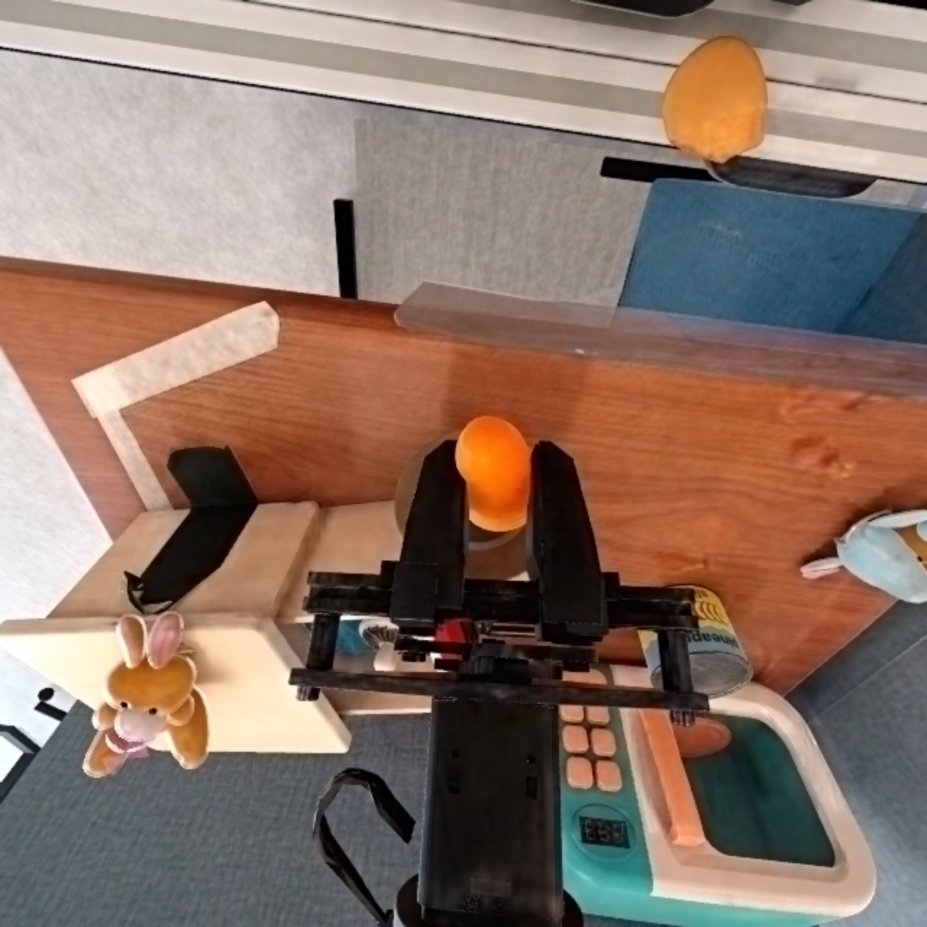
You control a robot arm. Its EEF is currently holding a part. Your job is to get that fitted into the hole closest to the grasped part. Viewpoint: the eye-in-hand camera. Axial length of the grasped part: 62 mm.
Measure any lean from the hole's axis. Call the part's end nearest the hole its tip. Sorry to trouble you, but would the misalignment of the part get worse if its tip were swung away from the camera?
Yes
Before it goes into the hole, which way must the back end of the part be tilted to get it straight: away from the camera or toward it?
The back end must be tilted 9° away from the camera.
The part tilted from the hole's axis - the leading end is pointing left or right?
Right
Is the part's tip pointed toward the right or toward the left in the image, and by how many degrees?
Toward the right, 8°
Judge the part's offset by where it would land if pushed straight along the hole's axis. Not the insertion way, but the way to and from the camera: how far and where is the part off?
3.2 mm too close to the camera
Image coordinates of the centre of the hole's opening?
(477, 499)
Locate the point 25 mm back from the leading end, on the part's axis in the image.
(494, 470)
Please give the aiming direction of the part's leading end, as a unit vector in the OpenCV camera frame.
[0.16, 0.32, 0.93]
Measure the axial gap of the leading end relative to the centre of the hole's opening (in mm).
20.1
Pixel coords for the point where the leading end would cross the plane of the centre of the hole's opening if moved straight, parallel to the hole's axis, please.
(497, 510)
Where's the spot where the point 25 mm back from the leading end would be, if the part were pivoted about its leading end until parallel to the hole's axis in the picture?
(507, 461)
